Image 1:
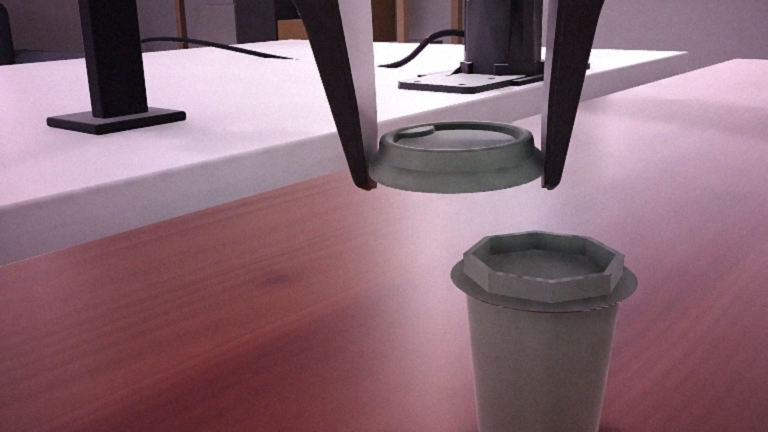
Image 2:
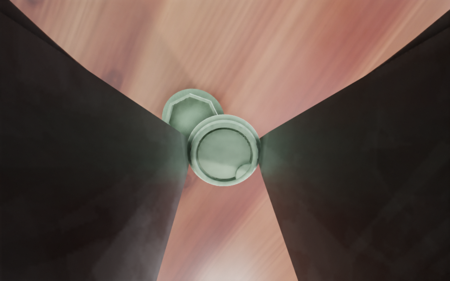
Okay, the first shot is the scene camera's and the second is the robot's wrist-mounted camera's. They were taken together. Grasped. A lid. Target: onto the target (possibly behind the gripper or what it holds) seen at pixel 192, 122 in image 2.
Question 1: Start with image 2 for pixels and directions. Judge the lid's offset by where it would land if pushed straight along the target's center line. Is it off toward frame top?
No
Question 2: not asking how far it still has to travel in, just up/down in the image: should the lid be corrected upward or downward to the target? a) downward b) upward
b
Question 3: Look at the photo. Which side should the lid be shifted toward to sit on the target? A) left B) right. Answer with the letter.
A
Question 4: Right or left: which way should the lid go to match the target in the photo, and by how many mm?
Left, 17 mm
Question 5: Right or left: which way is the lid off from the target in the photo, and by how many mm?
Right, 17 mm
